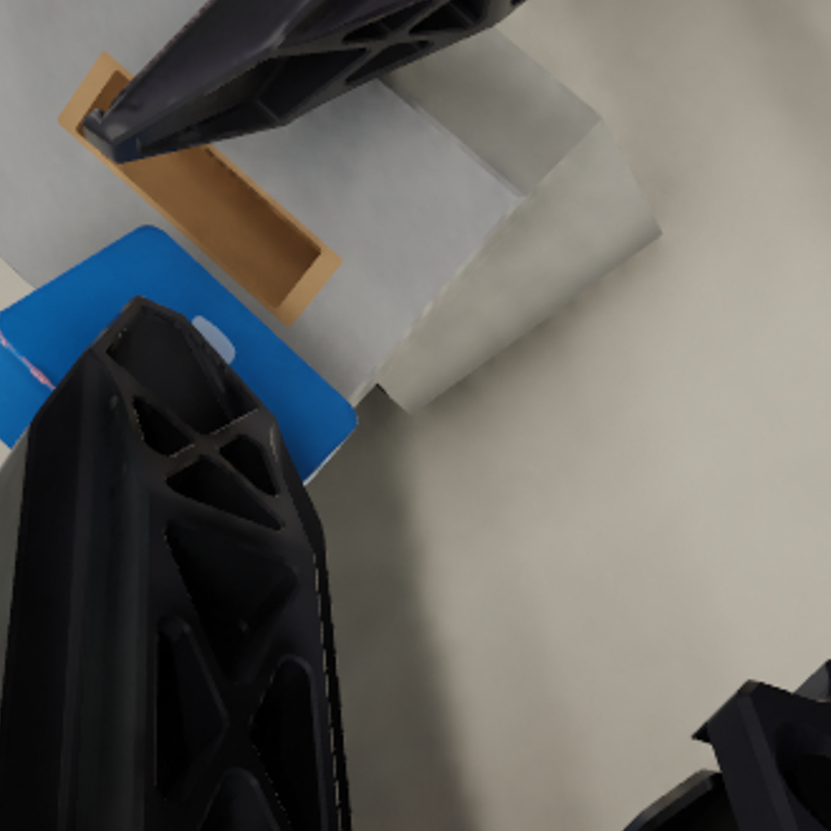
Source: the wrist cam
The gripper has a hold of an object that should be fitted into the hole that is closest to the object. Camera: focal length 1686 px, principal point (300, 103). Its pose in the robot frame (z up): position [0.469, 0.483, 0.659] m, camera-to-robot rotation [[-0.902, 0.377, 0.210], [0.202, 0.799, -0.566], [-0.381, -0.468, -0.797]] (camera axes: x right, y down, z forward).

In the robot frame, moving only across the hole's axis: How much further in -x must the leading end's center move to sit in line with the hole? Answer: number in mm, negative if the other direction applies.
-4.6

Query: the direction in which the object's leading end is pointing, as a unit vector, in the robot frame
[-0.29, -0.60, -0.74]

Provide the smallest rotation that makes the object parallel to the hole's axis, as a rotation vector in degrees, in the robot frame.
[1, -3, 3]

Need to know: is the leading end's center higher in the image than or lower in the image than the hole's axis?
Lower

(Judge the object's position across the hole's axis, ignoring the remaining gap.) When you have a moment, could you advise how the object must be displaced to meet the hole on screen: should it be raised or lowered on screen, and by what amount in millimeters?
Raised, 12.8 mm

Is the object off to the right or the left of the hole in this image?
The right

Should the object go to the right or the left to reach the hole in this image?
The left

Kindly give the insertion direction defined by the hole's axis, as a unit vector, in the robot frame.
[-0.22, -0.60, -0.77]

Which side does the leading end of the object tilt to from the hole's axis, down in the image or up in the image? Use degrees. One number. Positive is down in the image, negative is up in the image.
-2.6

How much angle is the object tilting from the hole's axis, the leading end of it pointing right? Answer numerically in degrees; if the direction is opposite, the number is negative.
3.5

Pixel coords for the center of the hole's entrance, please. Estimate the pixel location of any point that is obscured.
(196, 188)

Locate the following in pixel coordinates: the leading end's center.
(236, 342)

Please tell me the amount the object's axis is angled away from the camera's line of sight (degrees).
35.7°

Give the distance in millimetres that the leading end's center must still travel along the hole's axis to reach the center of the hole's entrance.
14.0 mm

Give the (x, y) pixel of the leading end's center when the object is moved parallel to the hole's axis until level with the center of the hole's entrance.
(284, 302)

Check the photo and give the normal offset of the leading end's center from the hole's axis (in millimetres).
17.1 mm
